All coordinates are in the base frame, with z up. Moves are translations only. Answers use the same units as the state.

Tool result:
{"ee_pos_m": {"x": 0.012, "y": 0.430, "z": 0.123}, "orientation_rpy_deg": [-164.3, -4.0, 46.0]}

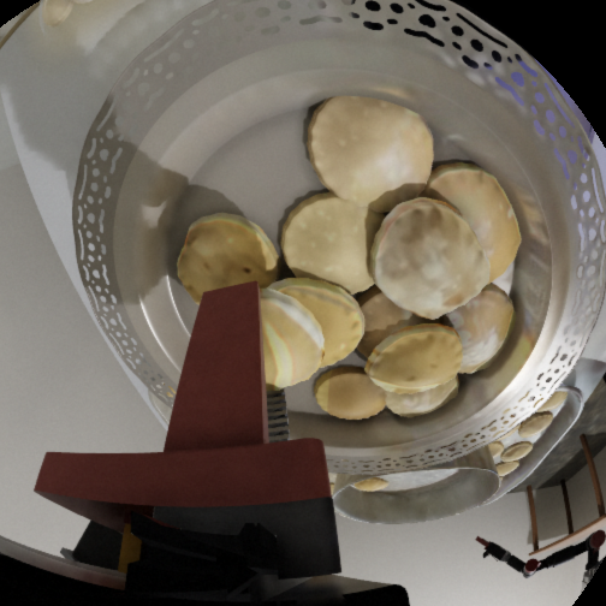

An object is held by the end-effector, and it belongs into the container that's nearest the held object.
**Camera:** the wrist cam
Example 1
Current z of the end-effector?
0.123 m

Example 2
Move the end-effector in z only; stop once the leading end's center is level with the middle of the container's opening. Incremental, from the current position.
{"x": 0.000, "y": 0.000, "z": -0.020}

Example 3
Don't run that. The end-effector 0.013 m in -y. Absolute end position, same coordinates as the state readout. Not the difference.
{"x": 0.012, "y": 0.417, "z": 0.123}

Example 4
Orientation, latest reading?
[-164.3, -4.0, 46.0]
